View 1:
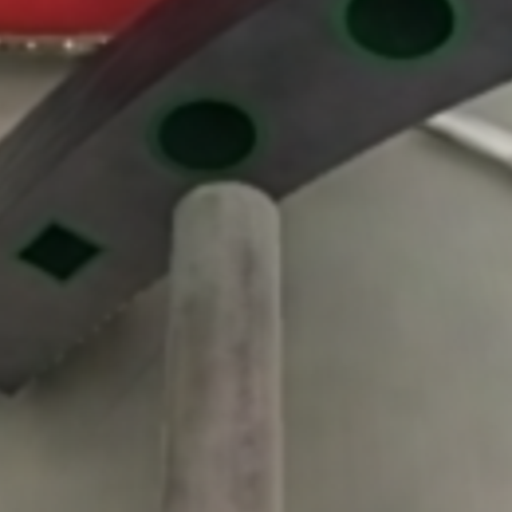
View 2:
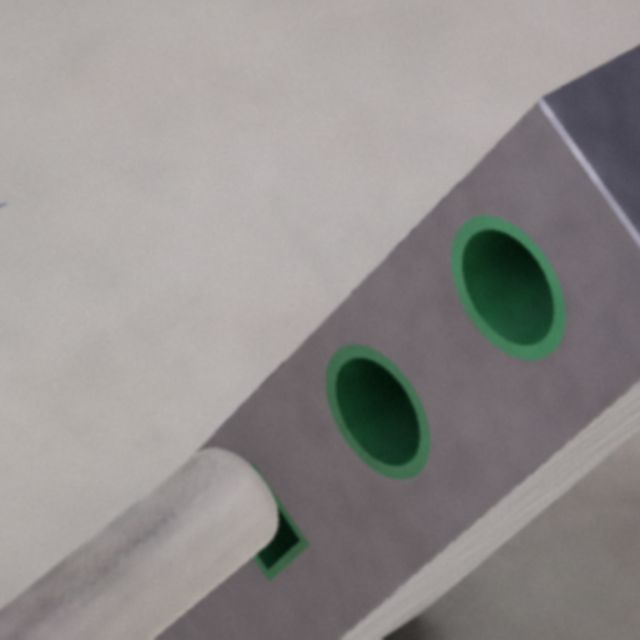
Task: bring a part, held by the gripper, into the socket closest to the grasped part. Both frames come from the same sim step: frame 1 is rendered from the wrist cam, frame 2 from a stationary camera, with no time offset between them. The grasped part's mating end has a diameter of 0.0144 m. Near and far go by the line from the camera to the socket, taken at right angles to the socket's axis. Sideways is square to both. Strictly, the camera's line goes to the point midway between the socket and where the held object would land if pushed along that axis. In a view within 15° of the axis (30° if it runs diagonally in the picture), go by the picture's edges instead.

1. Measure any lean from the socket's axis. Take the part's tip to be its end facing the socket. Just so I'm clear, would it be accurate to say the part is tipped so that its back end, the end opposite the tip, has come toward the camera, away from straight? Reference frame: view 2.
No
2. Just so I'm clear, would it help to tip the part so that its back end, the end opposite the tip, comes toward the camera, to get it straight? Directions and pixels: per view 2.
Yes
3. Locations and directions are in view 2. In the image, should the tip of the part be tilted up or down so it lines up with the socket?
down
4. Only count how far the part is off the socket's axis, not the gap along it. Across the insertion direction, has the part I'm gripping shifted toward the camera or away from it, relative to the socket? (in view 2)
It has shifted toward the camera.
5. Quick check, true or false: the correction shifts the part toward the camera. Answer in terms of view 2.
False
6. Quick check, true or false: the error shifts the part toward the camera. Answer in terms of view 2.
True
